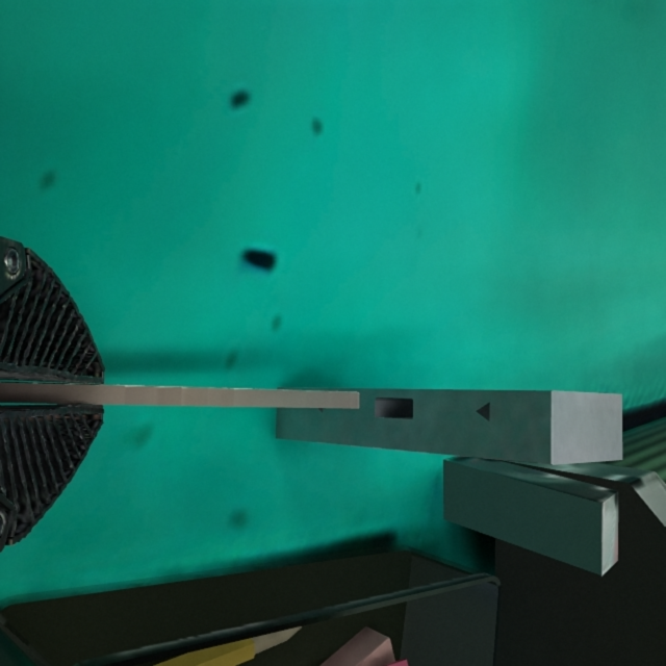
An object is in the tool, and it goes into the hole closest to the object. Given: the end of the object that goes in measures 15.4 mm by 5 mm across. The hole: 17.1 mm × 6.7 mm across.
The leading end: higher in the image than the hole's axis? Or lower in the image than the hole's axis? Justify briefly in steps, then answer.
Leading end at (348, 399), hole at (393, 408)
Gap along the axis ≈ 23.1 mm
Pushed straight in, it lands at (399, 401)
Its miss has a component of 7.0 px toward the top of the picture
Scale that way ≈ 3.05 px/mm
Offset = 7.0 / 3.05 = 2.3 mm
So: higher
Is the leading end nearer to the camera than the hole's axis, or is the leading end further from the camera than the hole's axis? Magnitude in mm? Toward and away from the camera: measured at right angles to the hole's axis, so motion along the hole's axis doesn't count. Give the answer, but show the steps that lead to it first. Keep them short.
Leading end at (348, 399), hole at (393, 408)
Gap along the axis ≈ 23.1 mm
Pushed straight in, it lands at (399, 401)
Its miss has a component of 5.8 px nearer to the camera
Scale that way ≈ 2.26 px/mm
Offset = 5.8 / 2.26 = 2.6 mm
So: 2.6 mm nearer
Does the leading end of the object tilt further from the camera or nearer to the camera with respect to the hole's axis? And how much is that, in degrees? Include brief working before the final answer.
If it were straight, the object would be seen about 46° from end-on
It's seen about 60° from end-on
Its back end leans 60 - 46 = 14° further from the camera, so its leading end points nearer to the camera
So: 14 degrees nearer
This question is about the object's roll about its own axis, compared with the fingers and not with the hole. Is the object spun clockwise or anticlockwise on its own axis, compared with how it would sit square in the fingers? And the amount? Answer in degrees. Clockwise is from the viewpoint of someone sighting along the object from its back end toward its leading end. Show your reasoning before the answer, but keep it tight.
Across its leading end, its midline runs from (348, 407) to (348, 391)
Square in the fingers, that would run from (348, 407) to (348, 391)
So it's rolled about 0°
So: 0 degrees
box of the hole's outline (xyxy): [374, 397, 413, 419]
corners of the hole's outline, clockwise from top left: (375, 397), (413, 398), (412, 419), (374, 417)
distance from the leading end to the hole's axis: 3.4 mm
